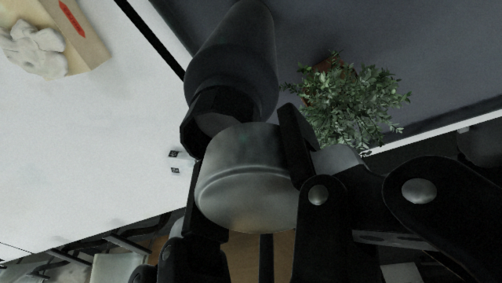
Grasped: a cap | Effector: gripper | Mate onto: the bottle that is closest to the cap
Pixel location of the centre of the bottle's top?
(218, 142)

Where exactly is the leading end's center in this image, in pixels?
(257, 162)

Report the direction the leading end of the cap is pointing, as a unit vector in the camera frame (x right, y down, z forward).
[0.05, -0.68, 0.73]

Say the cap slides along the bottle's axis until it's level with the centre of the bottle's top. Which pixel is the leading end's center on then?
(258, 140)

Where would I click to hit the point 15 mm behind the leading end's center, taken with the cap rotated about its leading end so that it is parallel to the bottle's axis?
(255, 189)

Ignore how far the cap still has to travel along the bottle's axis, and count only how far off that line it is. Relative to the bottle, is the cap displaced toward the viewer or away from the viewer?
Toward the viewer

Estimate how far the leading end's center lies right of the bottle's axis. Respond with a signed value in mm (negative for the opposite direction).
21.6

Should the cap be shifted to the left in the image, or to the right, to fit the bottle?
It should be shifted to the left.
